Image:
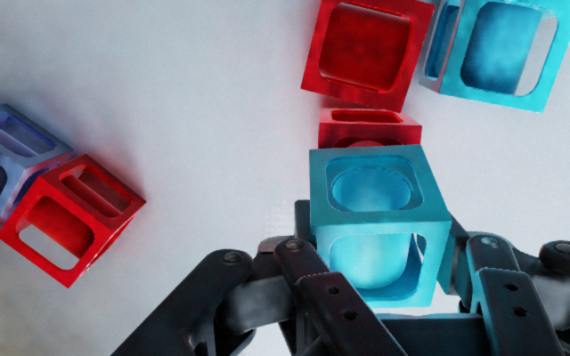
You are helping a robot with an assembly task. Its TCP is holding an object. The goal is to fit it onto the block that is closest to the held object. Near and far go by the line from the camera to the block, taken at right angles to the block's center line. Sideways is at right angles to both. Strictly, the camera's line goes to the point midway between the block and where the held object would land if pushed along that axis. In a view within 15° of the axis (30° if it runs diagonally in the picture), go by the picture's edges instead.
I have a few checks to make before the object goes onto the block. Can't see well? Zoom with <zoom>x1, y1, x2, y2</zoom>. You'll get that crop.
<zoom>220, 30, 480, 290</zoom>
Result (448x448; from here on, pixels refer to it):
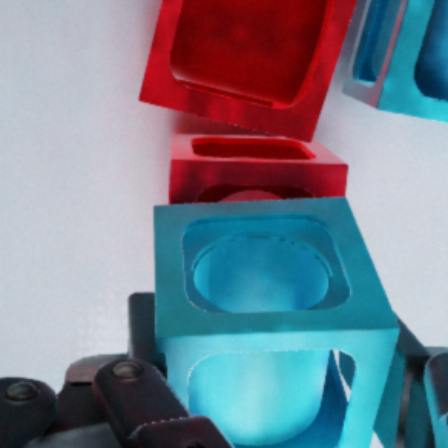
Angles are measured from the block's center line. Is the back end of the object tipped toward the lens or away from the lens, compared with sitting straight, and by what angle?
Away from the lens, 19.5°
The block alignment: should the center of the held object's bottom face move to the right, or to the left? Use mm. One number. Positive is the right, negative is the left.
4.8
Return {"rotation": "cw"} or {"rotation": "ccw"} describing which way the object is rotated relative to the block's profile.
{"rotation": "ccw"}
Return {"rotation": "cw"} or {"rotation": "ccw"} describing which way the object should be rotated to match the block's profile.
{"rotation": "cw"}
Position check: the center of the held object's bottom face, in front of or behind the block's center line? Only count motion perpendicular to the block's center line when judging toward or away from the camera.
Behind
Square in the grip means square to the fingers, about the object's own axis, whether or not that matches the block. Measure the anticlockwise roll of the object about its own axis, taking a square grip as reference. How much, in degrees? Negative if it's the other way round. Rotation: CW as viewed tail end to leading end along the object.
1.7
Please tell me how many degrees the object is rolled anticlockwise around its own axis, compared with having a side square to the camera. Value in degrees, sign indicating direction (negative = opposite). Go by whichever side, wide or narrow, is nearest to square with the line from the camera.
-13.2
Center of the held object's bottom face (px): [243, 274]
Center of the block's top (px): [254, 246]
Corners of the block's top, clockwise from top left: [170, 160], [350, 161], [334, 328], [166, 323]
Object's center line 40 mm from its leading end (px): [271, 396]
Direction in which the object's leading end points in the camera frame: [0.00, -0.60, 0.80]
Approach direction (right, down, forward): [0.07, -0.31, 0.95]
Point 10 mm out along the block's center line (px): [258, 258]
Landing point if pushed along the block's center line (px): [239, 261]
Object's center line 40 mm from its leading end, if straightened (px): [264, 341]
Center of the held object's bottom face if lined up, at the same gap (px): [259, 259]
